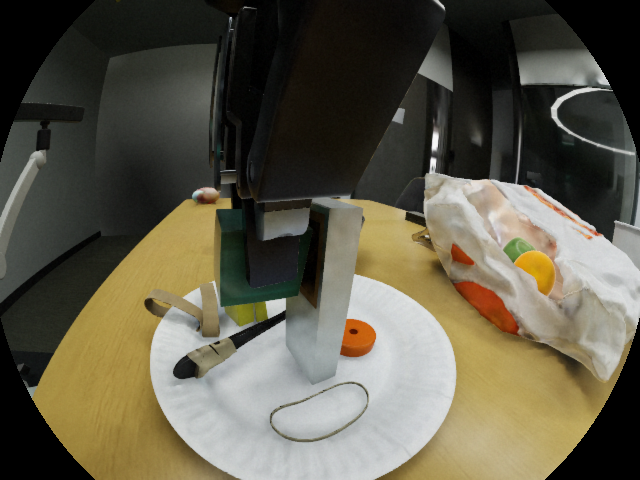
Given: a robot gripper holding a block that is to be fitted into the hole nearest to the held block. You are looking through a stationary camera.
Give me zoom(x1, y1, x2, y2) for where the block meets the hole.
zoom(190, 170, 360, 340)
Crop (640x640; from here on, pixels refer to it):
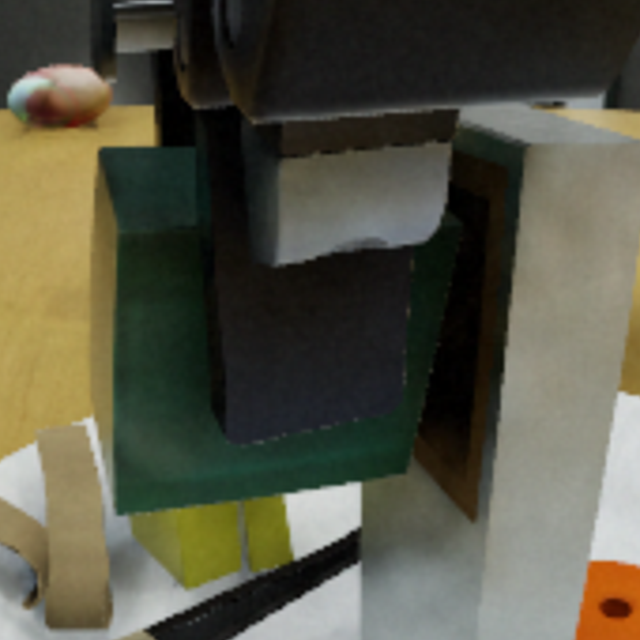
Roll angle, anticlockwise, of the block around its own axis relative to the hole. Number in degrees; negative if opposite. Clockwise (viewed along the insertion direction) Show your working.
Across its leading end, its midline runs from [374, 416] to [421, 179]
Matched to the hole, that would run from [383, 427] to [411, 172]
So it's rolled about 10° clockwise
Answer: -10
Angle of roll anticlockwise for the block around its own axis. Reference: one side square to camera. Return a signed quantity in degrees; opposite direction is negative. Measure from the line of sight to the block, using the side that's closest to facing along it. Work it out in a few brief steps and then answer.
Across its leading end, its midline runs from [374, 416] to [421, 179]
Square to the camera, that would run from [405, 441] to [387, 171]
So it's rolled about 31° clockwise
Answer: -31
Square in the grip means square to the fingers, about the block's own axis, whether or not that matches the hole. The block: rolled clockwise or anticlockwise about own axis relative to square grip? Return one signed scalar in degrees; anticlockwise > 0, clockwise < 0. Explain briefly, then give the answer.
Across its leading end, its midline runs from [374, 416] to [421, 179]
Square in the fingers, that would run from [375, 418] to [419, 178]
So it's rolled about 2° clockwise
Answer: -2
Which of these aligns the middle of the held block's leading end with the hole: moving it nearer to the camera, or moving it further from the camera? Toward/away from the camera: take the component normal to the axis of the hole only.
nearer
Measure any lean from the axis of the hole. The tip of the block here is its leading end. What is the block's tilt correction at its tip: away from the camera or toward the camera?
The tip needs 3° toward the camera.
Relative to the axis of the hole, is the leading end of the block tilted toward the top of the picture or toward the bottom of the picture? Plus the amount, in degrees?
3 deg down
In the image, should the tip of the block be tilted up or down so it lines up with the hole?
up
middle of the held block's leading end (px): [395, 306]
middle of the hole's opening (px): [427, 313]
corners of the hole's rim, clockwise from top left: [392, 154], [491, 202], [466, 486], [381, 394]
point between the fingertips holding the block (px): [271, 347]
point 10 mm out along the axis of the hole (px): [358, 321]
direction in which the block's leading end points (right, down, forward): [0.84, -0.03, 0.54]
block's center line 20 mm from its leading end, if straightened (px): [253, 322]
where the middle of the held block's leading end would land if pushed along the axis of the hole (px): [416, 304]
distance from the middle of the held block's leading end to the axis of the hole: 3.5 mm
